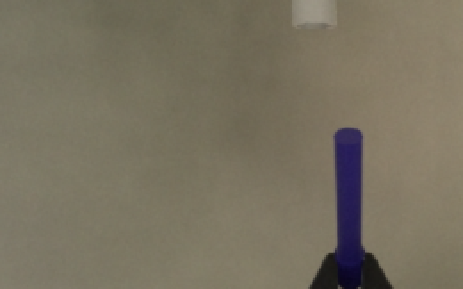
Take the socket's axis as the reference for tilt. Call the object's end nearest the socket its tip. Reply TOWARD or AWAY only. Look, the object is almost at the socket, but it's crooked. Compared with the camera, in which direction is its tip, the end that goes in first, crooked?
TOWARD
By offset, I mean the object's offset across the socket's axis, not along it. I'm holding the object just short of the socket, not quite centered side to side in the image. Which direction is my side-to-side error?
Rightward.
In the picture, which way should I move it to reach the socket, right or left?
left
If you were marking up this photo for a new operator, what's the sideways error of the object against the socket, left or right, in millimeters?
Right, 6.1 mm
